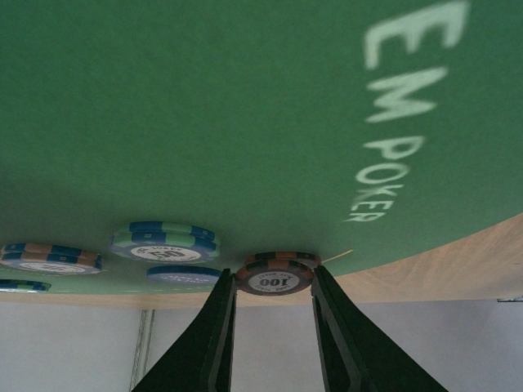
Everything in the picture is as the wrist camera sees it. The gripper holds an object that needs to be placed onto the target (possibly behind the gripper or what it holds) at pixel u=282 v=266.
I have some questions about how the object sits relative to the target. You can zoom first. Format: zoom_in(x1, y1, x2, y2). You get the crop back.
zoom_in(190, 140, 370, 320)
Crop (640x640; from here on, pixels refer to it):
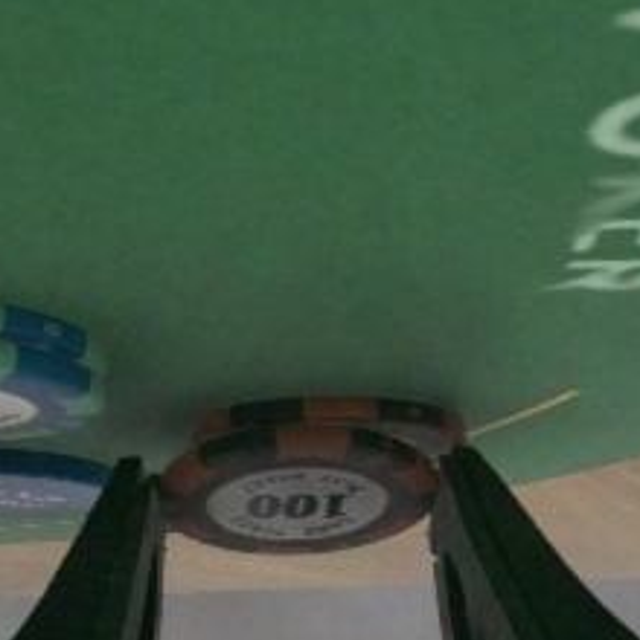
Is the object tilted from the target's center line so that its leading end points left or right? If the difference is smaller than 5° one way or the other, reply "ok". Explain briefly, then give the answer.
Leading end at [296, 484]
10 mm back along its center line: [300, 554]
If it were straight, that would be at [297, 558]
The difference has a component of 2.8 px right
At about 7.27 px/mm, that's 2.8 / 7.27 = 0.4 mm
Its rear end leans asin(0.4 / 10) = 2° that way, so its leading end points left
Answer: ok
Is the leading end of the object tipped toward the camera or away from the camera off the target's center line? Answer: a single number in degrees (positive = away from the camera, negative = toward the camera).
15
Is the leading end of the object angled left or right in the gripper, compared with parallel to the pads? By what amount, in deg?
Can't tell exactly from this view: somewhere between 25° left and 5° right. I'd look again from closer, or from another side.
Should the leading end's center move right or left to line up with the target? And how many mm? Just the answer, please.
Right, 4.7 mm
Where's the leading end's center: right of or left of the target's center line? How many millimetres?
Left, 4.7 mm
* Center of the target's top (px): [328, 448]
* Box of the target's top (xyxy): [191, 418, 465, 471]
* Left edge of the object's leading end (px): [157, 491]
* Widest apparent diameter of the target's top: 274 px
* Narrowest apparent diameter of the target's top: 53 px
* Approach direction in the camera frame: [0.00, -0.91, 0.42]
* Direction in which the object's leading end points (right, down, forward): [-0.02, -0.77, 0.64]
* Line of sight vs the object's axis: 67°
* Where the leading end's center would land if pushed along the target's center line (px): [295, 448]
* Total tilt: 15°
